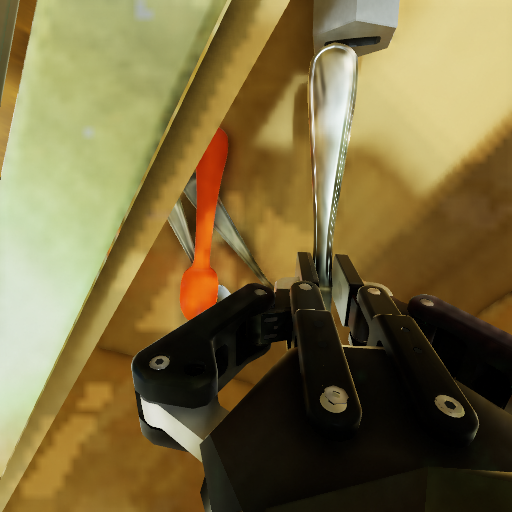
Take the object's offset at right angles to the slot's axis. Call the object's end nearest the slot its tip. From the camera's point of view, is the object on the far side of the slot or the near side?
The near side

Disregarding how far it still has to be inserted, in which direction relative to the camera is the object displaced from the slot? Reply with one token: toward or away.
toward

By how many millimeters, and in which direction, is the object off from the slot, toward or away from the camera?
7 mm toward the camera

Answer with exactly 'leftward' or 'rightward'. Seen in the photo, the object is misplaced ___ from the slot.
leftward

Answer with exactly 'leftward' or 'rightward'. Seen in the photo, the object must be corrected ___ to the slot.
rightward
